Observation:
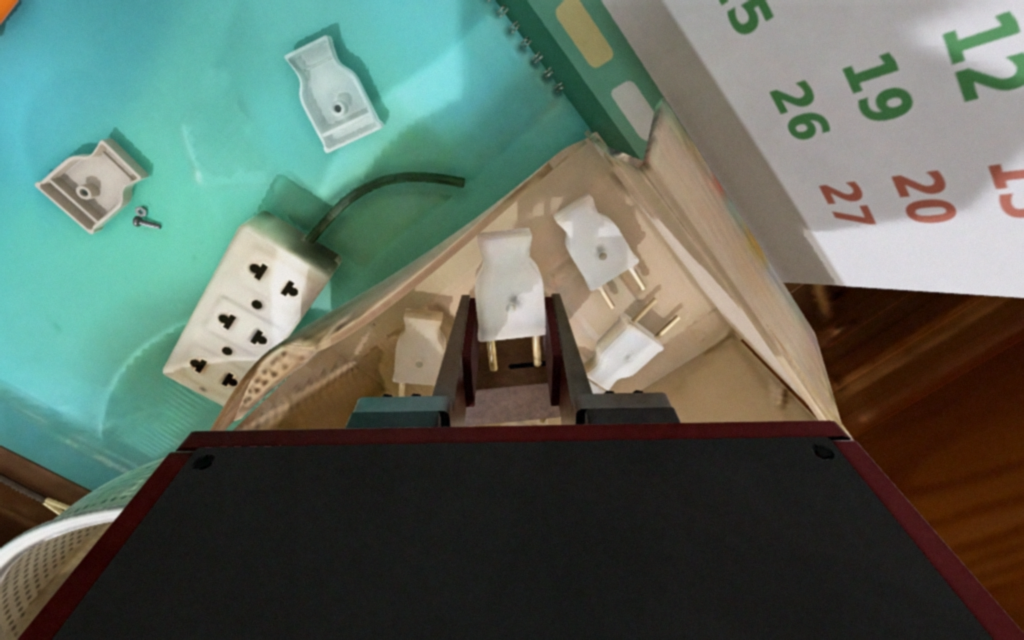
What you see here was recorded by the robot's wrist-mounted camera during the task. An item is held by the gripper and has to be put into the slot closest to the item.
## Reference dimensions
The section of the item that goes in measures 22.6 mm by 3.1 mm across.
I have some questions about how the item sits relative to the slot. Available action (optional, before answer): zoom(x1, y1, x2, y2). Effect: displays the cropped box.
zoom(420, 200, 640, 420)
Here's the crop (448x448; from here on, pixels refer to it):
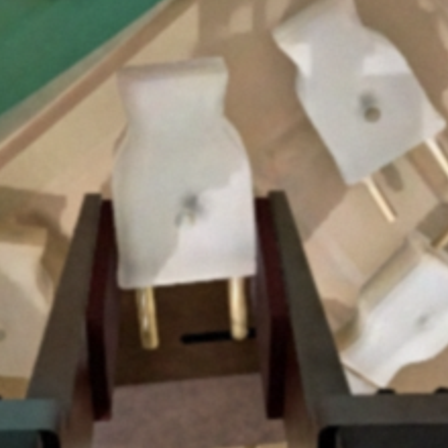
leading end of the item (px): [195, 340]
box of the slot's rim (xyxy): [179, 325, 286, 344]
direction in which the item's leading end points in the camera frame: [0.09, 0.89, 0.45]
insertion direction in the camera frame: [0.08, 0.88, 0.47]
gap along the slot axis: 0.17 cm
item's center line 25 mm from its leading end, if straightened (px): [185, 238]
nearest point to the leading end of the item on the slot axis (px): [231, 328]
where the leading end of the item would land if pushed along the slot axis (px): [195, 347]

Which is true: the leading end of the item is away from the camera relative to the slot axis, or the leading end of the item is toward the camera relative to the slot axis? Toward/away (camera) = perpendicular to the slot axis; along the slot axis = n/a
toward

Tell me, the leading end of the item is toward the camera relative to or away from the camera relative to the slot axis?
toward

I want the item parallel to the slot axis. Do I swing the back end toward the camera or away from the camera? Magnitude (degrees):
1.0° toward
